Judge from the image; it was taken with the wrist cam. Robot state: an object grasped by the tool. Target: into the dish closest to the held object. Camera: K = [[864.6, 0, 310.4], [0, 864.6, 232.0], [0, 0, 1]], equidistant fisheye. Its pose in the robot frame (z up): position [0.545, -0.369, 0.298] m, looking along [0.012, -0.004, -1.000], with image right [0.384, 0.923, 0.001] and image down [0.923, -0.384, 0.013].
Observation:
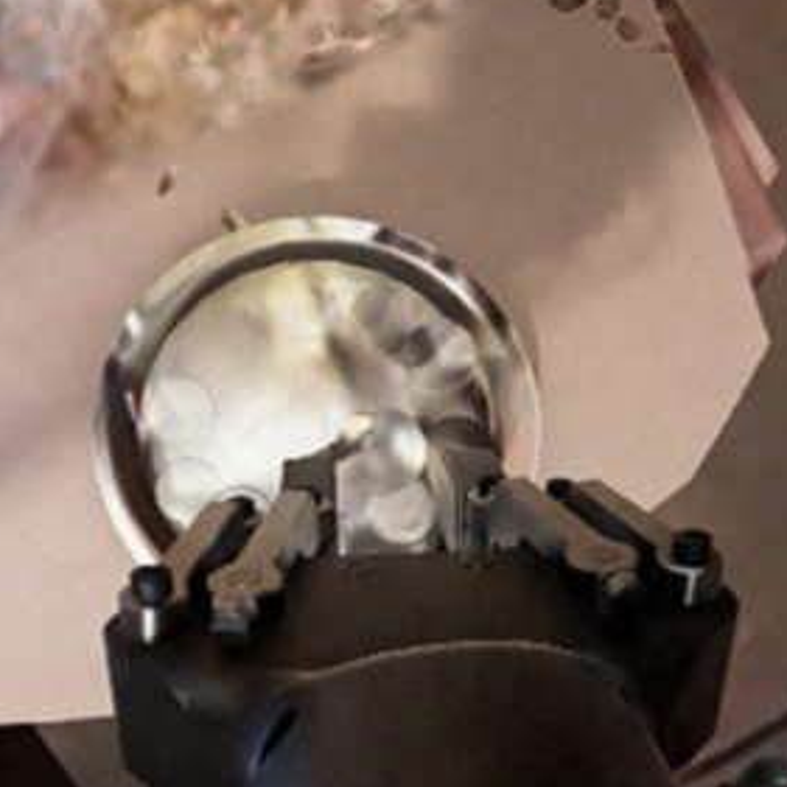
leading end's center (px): [379, 451]
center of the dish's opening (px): [316, 445]
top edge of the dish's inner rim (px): [317, 232]
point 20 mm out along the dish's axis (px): [317, 462]
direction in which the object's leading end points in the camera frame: [0.00, -0.06, 1.00]
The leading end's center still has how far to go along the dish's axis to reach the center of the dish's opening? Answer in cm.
Hard to tell when looking along the axis: probably 4.50 to 7.50 cm. A look from the side would help.
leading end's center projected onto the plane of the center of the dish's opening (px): [367, 411]
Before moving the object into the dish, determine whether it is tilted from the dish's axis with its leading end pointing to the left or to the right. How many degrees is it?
Unclear from this view: probably between 12 degrees left and 23 degrees right. A closer look or another angle would help.
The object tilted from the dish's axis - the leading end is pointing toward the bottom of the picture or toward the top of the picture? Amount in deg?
Hard to tell from this view: probably between 23 degrees up and 11 degrees down. A closer look or another angle would help.
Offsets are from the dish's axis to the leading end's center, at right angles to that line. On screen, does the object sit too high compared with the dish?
Yes
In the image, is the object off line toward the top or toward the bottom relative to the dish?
Toward the top
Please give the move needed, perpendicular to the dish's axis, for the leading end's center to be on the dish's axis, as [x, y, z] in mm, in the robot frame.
[4.1, -19.5, 0.0]
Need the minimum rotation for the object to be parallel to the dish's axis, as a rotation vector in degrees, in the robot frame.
[-1, -3, 0]
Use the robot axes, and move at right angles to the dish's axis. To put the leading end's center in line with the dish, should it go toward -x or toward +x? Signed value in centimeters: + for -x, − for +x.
-0.41
